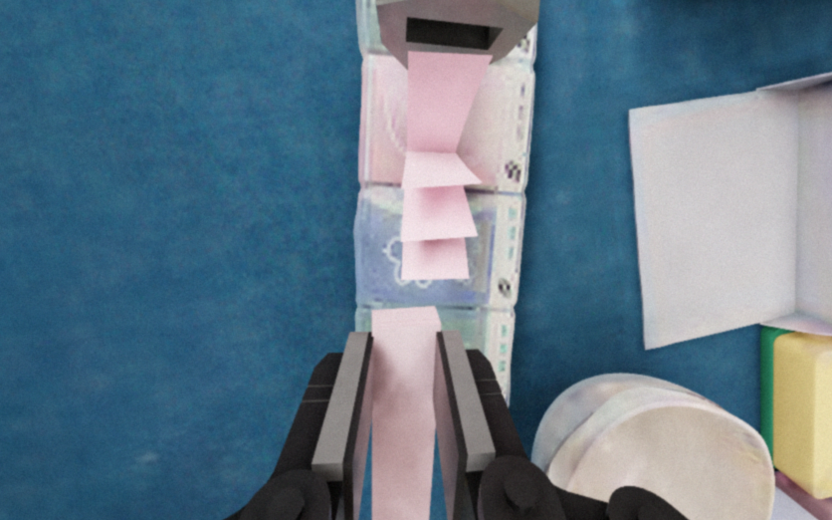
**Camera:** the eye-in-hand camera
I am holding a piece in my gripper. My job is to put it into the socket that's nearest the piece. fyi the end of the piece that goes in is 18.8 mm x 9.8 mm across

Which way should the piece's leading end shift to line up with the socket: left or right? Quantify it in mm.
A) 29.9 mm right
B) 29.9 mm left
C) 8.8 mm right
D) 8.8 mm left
C
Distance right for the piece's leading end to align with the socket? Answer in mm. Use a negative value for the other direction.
8.8
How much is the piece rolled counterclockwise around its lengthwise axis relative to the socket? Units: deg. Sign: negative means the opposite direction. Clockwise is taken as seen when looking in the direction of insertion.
-5
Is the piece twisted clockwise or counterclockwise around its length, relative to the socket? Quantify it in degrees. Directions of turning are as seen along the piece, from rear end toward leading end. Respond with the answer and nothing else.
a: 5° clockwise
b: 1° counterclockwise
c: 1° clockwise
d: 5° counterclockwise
a
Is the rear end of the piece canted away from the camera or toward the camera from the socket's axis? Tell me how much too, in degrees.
away, 8°
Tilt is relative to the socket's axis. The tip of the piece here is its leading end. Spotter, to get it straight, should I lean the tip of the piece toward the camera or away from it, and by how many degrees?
Away from the camera, 8°
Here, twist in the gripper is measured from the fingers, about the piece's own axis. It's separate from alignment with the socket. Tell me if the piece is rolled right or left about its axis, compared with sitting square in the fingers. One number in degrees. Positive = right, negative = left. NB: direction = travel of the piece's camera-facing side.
6
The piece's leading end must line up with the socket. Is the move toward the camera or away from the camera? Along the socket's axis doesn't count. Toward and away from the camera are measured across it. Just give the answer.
toward
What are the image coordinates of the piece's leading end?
(405, 317)
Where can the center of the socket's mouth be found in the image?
(451, 35)
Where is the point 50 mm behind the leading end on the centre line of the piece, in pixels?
(401, 450)
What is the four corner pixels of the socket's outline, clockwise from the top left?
(406, 17), (503, 28), (487, 50), (405, 41)
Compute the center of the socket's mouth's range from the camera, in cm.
8.6 cm
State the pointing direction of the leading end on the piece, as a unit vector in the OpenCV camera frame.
[0.06, -0.96, -0.27]
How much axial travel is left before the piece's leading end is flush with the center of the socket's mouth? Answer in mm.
74.0 mm
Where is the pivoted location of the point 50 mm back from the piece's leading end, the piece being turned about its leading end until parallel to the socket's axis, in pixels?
(400, 473)
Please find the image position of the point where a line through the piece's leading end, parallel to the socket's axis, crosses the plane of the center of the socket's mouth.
(415, 41)
